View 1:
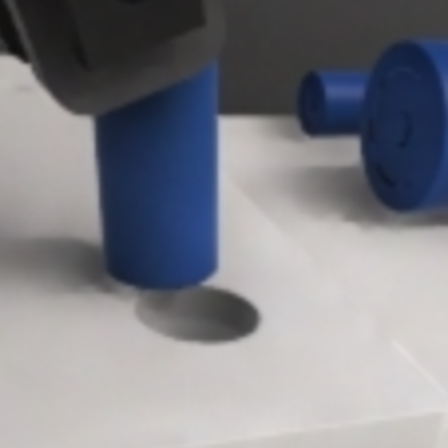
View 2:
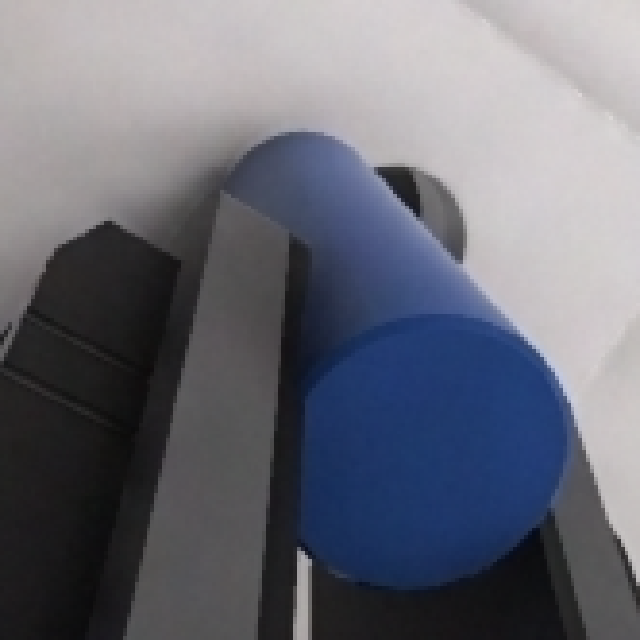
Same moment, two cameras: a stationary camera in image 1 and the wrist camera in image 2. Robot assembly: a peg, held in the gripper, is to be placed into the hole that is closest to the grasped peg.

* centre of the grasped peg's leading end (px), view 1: [161, 267]
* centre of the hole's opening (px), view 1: [197, 311]
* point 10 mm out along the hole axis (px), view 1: [203, 242]
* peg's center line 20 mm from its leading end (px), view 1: [155, 123]
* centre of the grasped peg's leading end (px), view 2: [300, 210]
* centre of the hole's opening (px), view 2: [388, 247]
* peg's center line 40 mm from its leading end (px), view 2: [388, 387]
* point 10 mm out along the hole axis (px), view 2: [420, 274]
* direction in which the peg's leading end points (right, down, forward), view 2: [-0.14, -0.33, 0.93]
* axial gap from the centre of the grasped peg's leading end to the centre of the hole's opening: 1.5 mm
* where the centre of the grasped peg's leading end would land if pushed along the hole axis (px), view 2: [297, 207]
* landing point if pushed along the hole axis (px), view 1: [161, 277]
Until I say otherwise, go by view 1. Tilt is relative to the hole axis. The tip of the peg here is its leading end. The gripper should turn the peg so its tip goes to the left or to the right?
So the tip goes to the left.
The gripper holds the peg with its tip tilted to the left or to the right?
The tip is tilted to the right.
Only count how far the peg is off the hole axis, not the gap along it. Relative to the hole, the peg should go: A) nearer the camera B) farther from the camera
A
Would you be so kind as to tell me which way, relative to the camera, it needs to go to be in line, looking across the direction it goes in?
Toward the camera
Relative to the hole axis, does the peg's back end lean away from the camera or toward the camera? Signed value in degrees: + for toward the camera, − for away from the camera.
-1
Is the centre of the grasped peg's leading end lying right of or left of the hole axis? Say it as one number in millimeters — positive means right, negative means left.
-5.4
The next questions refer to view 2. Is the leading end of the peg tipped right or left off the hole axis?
right
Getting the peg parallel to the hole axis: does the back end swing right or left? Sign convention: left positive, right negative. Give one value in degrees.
-5
